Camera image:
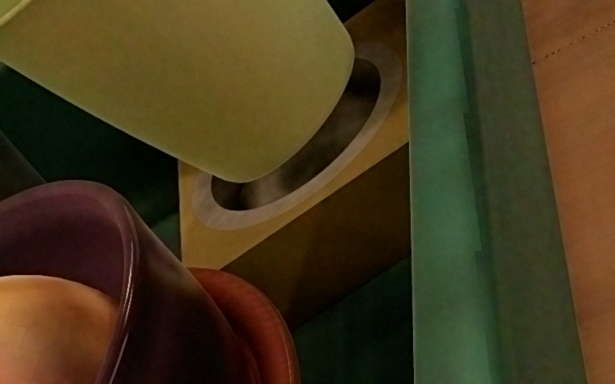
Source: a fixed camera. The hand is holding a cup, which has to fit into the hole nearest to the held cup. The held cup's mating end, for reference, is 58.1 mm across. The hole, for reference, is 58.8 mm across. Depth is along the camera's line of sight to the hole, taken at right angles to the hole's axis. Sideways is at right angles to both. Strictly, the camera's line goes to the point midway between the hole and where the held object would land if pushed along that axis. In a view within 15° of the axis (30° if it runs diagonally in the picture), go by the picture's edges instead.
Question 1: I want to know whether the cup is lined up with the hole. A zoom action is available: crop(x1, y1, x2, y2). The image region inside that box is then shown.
crop(70, 0, 450, 380)
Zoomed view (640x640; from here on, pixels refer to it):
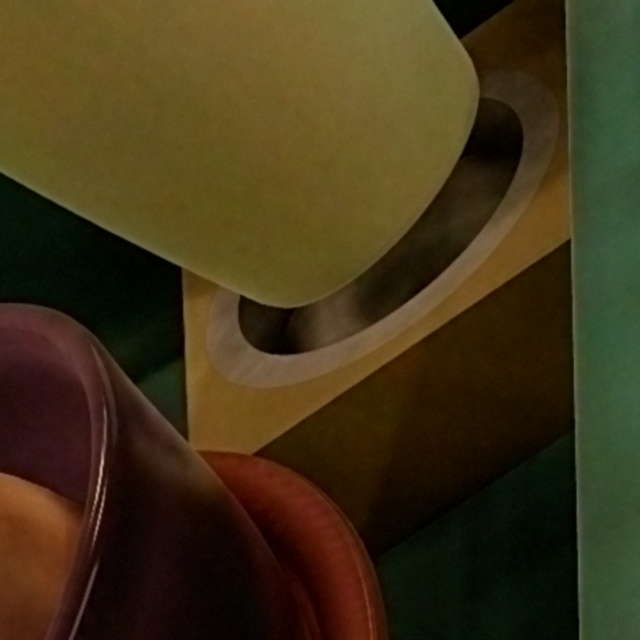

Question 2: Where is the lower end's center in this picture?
(367, 182)

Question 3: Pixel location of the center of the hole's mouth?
(376, 222)

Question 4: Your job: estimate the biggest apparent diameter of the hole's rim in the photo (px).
352 px

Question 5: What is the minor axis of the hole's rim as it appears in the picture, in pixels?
152 px

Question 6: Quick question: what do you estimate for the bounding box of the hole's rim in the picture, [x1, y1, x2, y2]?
[237, 97, 522, 355]

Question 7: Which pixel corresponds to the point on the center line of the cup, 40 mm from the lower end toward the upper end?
(191, 32)

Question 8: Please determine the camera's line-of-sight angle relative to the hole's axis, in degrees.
65 deg

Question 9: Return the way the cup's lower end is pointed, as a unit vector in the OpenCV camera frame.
[0.69, 0.57, 0.45]

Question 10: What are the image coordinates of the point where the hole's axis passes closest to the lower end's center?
(357, 199)

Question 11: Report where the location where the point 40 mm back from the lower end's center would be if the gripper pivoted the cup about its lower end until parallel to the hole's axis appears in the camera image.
(217, 7)

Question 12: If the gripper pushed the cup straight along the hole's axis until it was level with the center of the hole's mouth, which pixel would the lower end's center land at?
(386, 205)

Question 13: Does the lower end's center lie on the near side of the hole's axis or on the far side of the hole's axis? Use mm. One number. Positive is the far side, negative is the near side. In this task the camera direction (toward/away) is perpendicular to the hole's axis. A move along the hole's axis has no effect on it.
+2.4
